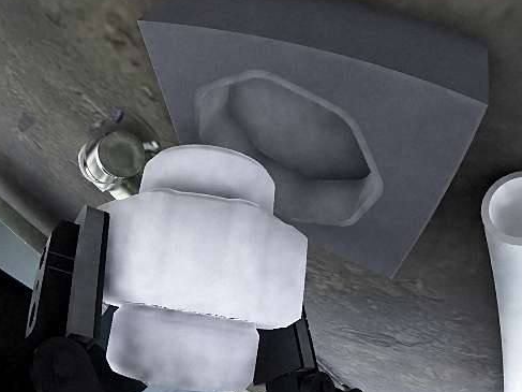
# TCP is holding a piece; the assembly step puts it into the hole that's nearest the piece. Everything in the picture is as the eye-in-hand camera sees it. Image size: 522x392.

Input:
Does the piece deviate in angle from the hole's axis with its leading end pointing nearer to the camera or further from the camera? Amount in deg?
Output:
1 degree nearer

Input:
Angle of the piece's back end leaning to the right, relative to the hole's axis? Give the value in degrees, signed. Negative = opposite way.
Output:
+24

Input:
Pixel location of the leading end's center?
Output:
[210, 175]

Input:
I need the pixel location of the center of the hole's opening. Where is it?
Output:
[279, 159]

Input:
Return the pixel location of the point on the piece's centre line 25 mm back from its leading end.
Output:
[198, 248]

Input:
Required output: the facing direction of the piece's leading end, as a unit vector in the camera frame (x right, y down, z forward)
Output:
[0.15, -0.93, 0.34]

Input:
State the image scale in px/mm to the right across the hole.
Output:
2.9

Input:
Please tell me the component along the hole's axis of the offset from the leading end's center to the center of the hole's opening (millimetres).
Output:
19.3

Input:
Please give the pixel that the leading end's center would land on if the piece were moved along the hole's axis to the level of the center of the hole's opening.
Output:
[238, 136]
